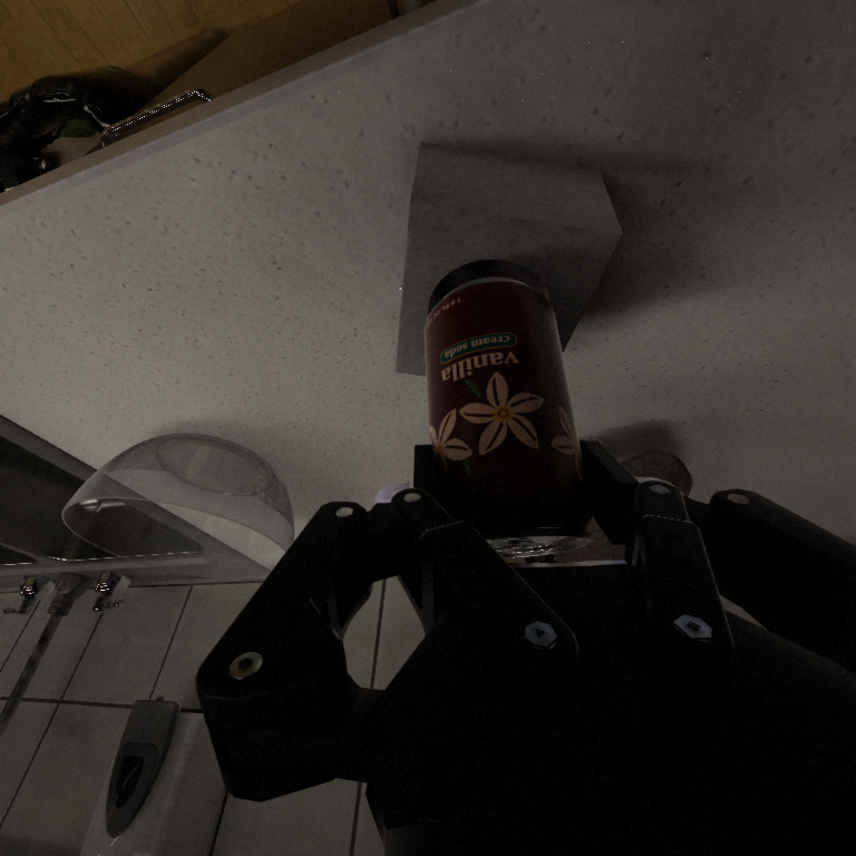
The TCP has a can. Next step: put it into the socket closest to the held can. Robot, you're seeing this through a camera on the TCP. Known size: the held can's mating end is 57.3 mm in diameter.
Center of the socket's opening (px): (487, 313)
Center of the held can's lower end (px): (486, 312)
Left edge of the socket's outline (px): (428, 317)
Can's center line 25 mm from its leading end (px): (491, 359)
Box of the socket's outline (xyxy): [428, 259, 549, 356]
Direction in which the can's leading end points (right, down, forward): [-0.04, -0.91, 0.40]
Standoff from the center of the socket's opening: 11.3 mm
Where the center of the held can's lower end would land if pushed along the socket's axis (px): (486, 297)
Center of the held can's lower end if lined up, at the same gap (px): (488, 329)
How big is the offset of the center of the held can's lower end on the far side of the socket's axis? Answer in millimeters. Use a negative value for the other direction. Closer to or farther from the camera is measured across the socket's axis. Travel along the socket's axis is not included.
-9.6
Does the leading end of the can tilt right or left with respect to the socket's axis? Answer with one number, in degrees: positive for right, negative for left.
-4.0
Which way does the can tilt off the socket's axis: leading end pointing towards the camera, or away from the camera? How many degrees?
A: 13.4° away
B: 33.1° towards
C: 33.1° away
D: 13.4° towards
D
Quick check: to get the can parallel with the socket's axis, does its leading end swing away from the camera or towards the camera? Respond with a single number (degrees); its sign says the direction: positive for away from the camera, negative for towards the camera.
13.4
